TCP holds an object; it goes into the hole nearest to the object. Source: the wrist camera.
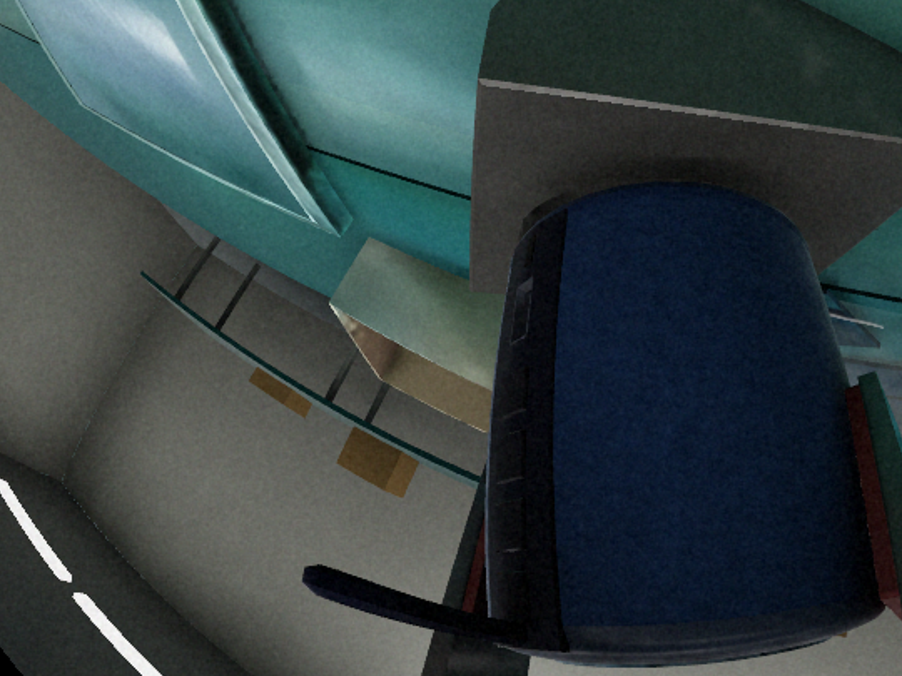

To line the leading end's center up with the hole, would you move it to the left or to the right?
Left
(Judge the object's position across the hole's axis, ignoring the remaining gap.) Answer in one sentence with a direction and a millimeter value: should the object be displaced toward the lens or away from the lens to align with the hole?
It should be displaced 21.8 mm away from the lens.
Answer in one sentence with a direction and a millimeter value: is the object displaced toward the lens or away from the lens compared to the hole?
It is displaced 21.8 mm toward the lens.
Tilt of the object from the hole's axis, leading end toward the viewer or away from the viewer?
Away
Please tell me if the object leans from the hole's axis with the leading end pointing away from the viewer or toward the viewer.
Away
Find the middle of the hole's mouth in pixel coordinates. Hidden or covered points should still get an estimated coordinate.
(647, 243)
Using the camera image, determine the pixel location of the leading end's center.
(660, 278)
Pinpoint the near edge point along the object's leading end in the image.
(655, 177)
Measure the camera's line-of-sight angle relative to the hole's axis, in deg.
65
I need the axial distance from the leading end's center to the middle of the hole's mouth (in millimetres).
19.7
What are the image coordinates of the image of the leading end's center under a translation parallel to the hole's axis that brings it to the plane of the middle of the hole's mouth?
(655, 209)
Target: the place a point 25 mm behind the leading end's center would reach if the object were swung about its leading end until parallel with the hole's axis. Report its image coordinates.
(667, 376)
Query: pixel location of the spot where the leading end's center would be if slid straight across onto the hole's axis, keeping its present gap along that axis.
(651, 306)
